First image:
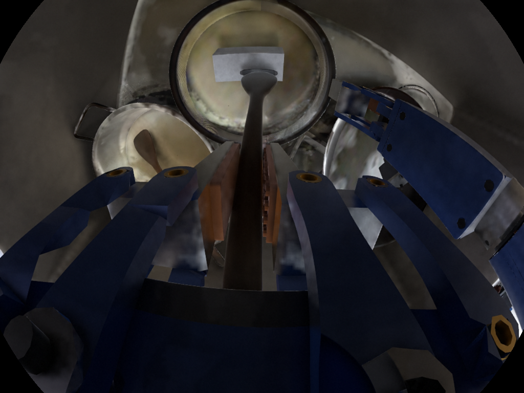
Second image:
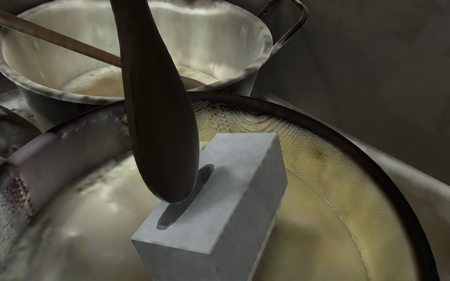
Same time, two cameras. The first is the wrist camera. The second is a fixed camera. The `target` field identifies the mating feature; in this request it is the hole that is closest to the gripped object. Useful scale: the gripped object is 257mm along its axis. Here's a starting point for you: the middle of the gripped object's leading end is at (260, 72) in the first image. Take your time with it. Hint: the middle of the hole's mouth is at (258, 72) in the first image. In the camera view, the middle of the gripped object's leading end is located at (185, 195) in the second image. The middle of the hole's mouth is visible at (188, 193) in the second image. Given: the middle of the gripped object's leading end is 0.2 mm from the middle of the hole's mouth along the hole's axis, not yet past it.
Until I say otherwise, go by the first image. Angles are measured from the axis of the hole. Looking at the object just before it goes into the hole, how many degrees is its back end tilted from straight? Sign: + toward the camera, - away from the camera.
+5°

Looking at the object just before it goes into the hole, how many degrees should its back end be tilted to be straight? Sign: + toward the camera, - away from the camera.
-5°

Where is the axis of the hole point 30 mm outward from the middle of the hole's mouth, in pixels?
(257, 82)

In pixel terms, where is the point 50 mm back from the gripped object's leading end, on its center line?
(258, 86)

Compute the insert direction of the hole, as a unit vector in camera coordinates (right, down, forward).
[0.02, -0.83, 0.56]

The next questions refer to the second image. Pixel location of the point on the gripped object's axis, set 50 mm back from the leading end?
(153, 89)

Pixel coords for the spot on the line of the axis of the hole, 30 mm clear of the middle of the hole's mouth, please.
(165, 134)

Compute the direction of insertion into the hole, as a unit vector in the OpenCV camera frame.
[0.25, 0.85, 0.47]

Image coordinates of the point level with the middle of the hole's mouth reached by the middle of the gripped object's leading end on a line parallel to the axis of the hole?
(186, 195)

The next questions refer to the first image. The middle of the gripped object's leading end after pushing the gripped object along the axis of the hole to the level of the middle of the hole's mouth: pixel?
(260, 72)
